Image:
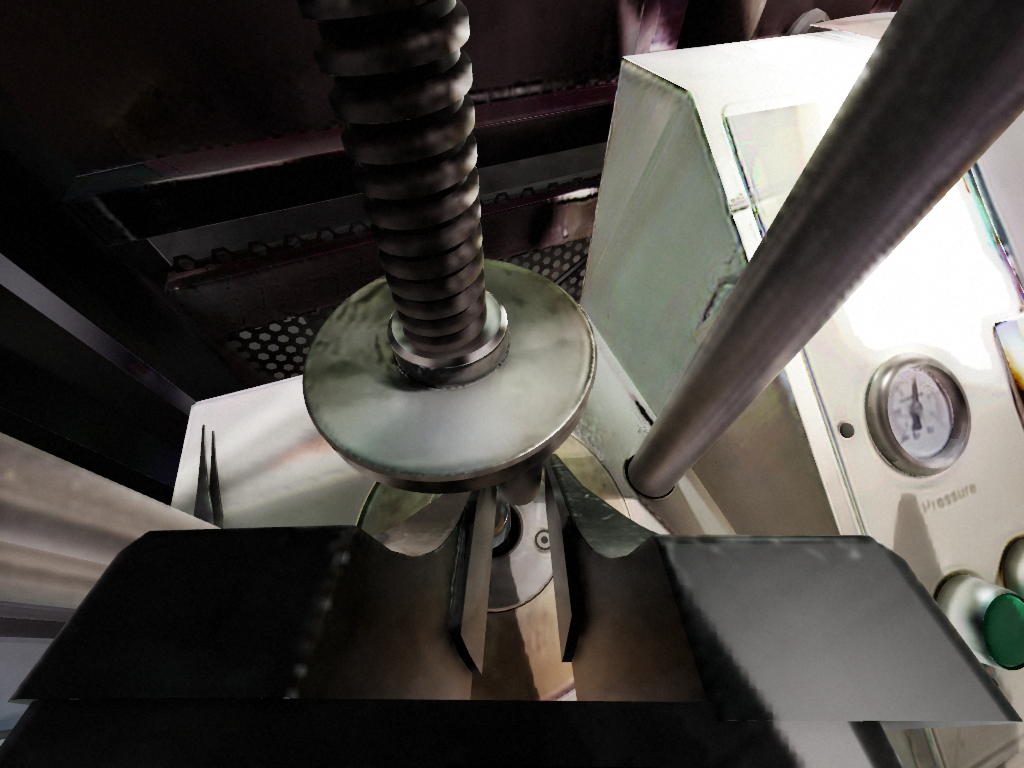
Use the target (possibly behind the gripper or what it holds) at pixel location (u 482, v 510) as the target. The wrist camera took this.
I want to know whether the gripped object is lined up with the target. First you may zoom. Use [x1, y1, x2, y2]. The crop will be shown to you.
[400, 340, 600, 540]
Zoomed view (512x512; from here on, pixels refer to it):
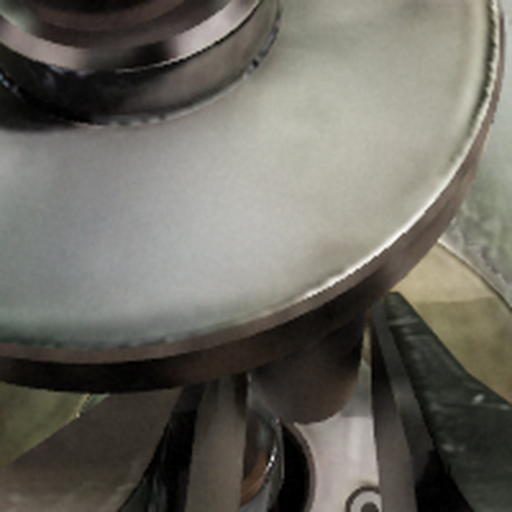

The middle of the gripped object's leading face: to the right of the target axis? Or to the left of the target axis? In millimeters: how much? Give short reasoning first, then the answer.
Leading end at (304,370), target at (210,437)
Gap along the axis ≈ 11.0 mm
Pushed straight on, it lands at (304,393)
Its miss has a component of 98.6 px right
Scale that way ≈ 5.82 px/mm
Offset = 98.6 / 5.82 = 16.9 mm
So: 16.9 mm right

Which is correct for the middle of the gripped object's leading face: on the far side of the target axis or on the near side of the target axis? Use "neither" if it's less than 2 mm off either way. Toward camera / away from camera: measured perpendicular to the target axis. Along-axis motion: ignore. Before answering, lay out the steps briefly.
Leading end at (304,370), target at (210,437)
Gap along the axis ≈ 11.0 mm
Pushed straight on, it lands at (304,393)
Its miss has a component of 30.6 px to the far side
Scale that way ≈ 5.77 px/mm
Offset = 30.6 / 5.77 = 5.3 mm
So: Far side

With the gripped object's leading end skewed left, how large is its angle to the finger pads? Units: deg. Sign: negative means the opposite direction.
0

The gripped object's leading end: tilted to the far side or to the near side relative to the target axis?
Far side

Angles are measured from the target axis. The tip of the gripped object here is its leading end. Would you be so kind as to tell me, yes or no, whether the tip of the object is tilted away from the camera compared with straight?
Yes

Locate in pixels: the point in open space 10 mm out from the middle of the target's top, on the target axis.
(205,418)

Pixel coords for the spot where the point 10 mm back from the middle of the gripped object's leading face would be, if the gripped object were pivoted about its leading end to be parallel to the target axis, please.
(304,346)
